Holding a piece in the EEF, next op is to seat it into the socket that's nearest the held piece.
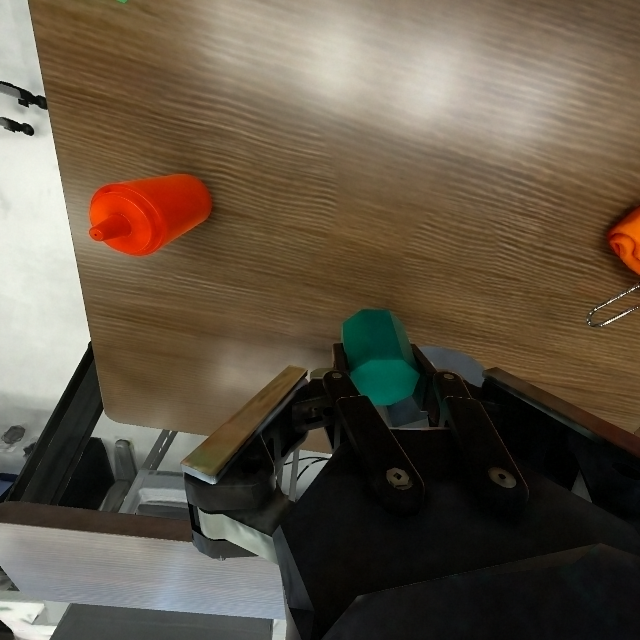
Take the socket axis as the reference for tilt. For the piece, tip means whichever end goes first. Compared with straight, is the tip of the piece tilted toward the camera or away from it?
The tip is tilted 9° away from the camera.

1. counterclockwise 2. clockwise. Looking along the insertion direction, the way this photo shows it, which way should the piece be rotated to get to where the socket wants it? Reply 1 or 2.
1

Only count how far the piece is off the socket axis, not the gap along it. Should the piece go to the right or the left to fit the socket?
It should go to the right.

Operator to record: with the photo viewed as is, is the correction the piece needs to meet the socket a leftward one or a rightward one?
Rightward

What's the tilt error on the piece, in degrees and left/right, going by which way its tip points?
21° right

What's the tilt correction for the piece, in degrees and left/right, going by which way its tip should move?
21° left
